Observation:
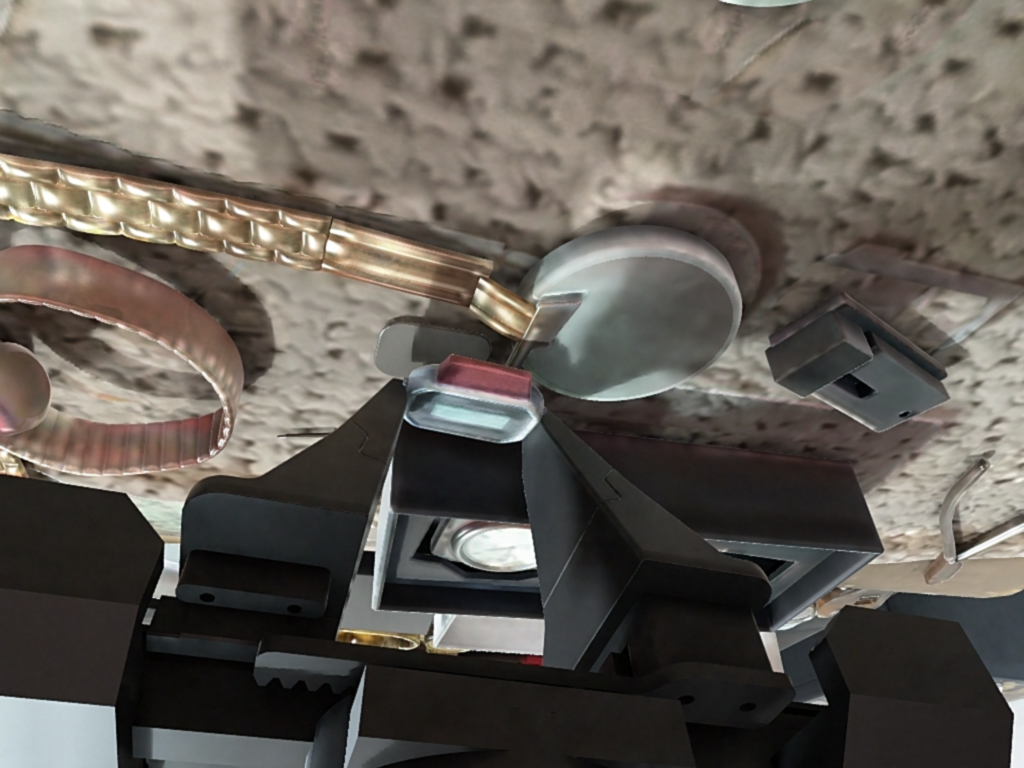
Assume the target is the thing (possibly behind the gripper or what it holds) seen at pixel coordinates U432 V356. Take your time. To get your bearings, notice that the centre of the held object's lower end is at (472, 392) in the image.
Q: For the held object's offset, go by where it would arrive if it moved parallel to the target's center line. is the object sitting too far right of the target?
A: yes
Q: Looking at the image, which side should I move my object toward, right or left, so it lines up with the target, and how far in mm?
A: Left, 10.6 mm
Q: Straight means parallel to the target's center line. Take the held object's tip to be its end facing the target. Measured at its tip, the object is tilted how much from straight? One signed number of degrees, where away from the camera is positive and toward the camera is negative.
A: -12°
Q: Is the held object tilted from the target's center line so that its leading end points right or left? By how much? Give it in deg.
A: 7° right
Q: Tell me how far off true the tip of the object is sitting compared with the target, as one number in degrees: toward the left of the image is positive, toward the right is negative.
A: -7°
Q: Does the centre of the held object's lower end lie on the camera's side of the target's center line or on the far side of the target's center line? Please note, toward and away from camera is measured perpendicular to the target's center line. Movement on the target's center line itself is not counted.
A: far side
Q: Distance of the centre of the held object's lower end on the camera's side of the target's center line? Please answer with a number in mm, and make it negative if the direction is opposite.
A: -2.4
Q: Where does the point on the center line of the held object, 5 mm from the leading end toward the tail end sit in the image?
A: (470, 409)
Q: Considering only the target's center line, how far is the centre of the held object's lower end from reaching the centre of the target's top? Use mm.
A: 10.2 mm
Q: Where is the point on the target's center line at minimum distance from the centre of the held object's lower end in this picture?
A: (432, 386)
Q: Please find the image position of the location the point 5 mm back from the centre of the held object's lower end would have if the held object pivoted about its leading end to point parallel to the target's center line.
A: (473, 408)
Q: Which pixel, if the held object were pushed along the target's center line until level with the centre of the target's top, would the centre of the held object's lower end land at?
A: (472, 362)
